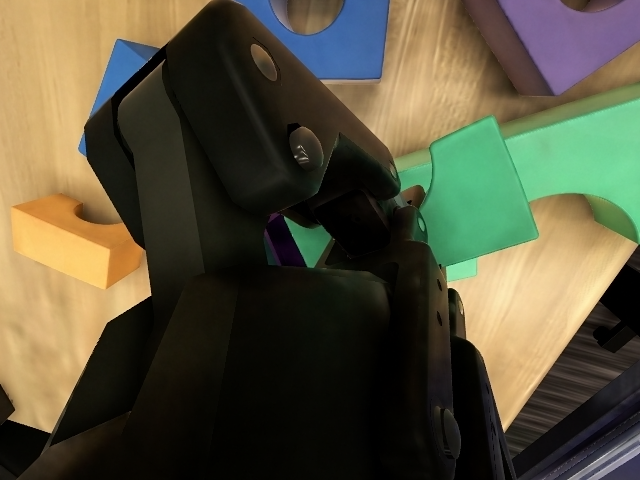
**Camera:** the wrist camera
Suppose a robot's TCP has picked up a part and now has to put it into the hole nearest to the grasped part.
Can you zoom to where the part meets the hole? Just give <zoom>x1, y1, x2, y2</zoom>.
<zoom>170, 90, 560, 480</zoom>
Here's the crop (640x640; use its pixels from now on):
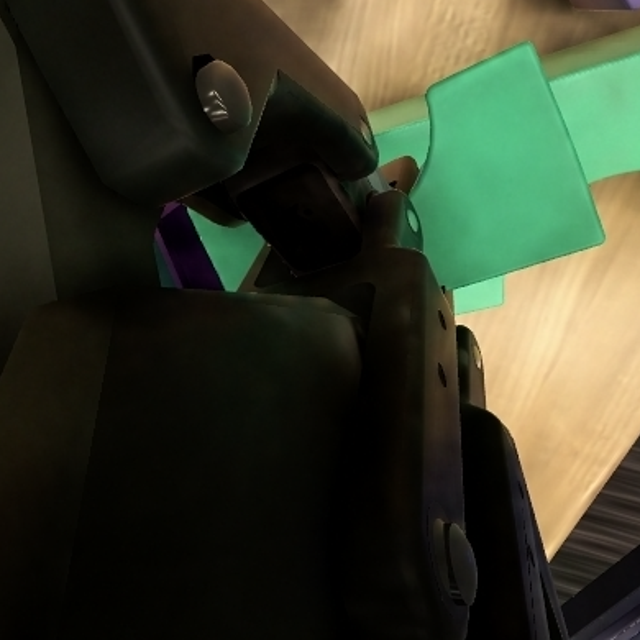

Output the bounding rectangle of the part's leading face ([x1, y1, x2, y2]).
[179, 178, 293, 348]

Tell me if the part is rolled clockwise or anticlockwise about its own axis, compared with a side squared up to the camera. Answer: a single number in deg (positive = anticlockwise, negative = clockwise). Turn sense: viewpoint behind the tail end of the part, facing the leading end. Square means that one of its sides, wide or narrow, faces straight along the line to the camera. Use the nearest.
8

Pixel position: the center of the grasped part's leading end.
(244, 254)

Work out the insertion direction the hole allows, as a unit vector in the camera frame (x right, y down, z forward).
[-0.86, 0.16, 0.48]

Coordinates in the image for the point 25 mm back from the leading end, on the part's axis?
(328, 222)

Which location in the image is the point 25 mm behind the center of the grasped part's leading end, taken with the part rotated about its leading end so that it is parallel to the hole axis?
(332, 239)

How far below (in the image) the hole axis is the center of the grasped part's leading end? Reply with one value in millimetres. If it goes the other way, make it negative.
0.7

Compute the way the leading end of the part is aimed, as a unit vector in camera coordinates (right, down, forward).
[-0.83, 0.33, 0.45]

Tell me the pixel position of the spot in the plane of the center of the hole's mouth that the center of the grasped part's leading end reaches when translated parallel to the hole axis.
(202, 262)

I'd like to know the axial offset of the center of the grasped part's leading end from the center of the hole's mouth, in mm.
13.7

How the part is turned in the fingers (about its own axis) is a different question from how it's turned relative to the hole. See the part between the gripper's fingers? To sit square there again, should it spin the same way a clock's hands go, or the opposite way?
It should spin the opposite way to a clock's hands, by 10°.

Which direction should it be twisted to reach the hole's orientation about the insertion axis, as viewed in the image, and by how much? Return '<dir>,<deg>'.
counterclockwise,8

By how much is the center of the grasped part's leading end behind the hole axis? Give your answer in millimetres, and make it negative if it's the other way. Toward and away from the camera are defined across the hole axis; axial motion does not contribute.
-7.6

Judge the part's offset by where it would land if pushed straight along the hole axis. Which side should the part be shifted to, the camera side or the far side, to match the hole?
The far side, 7.6 mm.

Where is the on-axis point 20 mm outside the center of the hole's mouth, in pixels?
(276, 246)

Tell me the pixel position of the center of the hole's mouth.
(215, 257)

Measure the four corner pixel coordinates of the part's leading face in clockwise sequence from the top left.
(179, 206), (241, 178), (293, 291), (247, 348)
